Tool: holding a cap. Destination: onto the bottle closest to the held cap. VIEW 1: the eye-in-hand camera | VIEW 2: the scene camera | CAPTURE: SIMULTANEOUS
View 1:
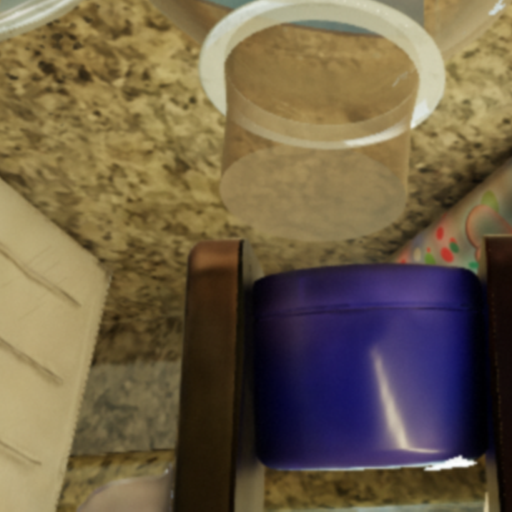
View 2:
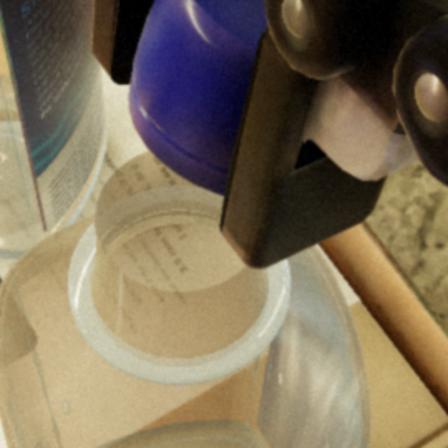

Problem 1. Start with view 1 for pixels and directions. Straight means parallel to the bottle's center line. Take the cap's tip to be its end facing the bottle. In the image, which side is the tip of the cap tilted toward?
Left
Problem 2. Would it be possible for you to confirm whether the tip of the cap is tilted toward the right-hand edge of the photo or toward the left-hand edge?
It is tilted toward the left-hand edge.
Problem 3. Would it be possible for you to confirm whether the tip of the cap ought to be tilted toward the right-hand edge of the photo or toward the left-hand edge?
It ought to be tilted toward the right-hand edge.
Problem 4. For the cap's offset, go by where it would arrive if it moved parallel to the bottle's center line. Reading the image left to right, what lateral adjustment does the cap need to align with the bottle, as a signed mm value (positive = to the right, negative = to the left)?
-7 mm
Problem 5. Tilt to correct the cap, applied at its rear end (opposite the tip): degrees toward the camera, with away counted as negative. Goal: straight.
19.1°
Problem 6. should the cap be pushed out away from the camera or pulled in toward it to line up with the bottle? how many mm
pulled in toward the camera, 11 mm
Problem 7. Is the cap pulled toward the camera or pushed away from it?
pushed
